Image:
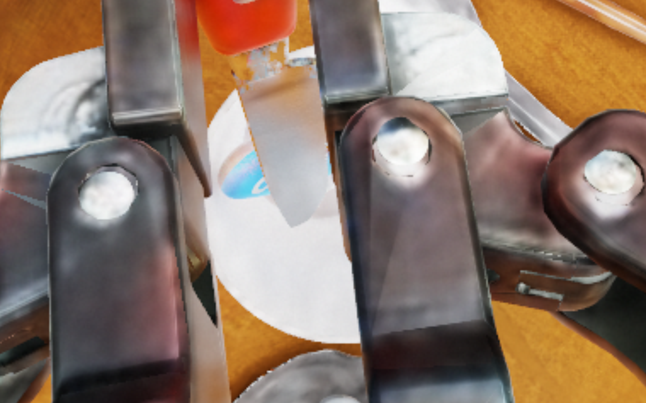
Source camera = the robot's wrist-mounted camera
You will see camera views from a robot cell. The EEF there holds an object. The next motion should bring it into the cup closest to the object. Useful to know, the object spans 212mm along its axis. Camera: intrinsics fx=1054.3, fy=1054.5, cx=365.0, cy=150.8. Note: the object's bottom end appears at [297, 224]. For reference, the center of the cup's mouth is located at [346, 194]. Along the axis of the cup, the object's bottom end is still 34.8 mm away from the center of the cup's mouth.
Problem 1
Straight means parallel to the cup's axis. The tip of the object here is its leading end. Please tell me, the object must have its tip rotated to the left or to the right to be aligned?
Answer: To the left.
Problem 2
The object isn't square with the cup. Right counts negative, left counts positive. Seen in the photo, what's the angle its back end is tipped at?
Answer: 4°
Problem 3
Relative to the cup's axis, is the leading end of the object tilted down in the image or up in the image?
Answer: down
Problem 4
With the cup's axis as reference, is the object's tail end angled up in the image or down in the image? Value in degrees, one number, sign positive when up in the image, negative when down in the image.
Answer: 23
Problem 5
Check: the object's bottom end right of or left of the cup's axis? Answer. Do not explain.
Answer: left
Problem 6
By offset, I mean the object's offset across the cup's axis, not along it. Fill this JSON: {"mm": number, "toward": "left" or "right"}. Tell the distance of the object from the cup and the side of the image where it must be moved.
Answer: {"mm": 15.1, "toward": "right"}
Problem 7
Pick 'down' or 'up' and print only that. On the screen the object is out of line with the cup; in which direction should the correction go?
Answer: up
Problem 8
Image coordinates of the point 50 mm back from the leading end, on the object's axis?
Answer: [284, 171]
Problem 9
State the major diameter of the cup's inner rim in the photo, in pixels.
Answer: 289 px
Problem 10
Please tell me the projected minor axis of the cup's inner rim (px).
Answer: 283 px
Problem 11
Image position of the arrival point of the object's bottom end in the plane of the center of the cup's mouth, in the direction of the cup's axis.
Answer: [294, 204]
